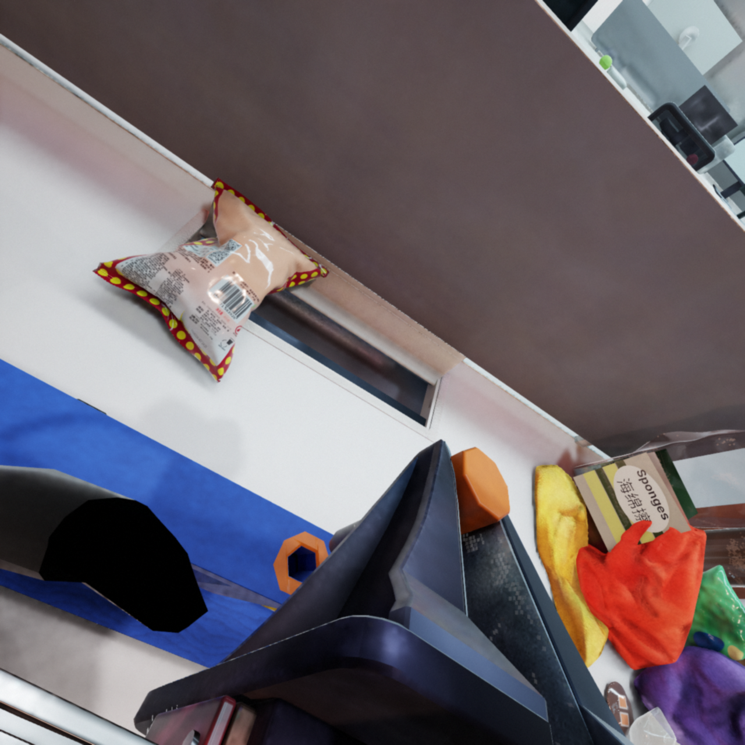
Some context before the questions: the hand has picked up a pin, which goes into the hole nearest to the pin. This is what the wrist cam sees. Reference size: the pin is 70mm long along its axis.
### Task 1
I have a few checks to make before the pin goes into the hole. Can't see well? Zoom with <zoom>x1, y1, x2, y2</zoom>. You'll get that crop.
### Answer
<zoom>270, 470, 400, 600</zoom>
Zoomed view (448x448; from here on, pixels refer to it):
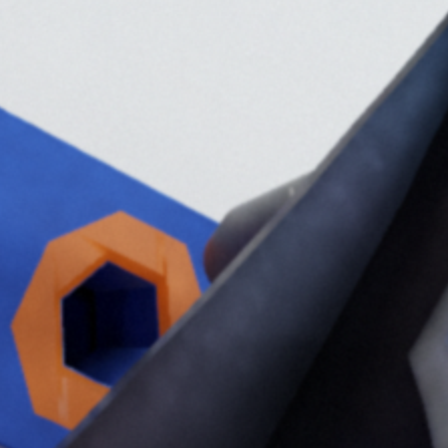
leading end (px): (225, 263)
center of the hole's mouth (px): (114, 324)
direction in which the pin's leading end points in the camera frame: [-0.66, 0.51, 0.55]
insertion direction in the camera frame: [-0.50, 0.40, 0.77]
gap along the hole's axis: 13.9 mm
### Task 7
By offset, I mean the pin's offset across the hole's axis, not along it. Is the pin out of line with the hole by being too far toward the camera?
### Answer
No
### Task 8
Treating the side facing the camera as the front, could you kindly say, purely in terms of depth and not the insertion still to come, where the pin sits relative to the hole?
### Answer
Behind it
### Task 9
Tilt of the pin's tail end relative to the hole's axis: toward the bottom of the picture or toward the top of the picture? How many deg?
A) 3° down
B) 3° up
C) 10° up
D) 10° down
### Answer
C
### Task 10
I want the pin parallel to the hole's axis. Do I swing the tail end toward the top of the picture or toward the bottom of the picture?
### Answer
down
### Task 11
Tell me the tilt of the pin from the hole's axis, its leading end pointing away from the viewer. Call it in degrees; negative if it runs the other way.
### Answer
-13
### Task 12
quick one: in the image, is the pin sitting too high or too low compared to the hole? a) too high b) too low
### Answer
a
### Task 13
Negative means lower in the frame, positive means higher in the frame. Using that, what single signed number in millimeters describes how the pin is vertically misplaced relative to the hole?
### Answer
+5.2 mm
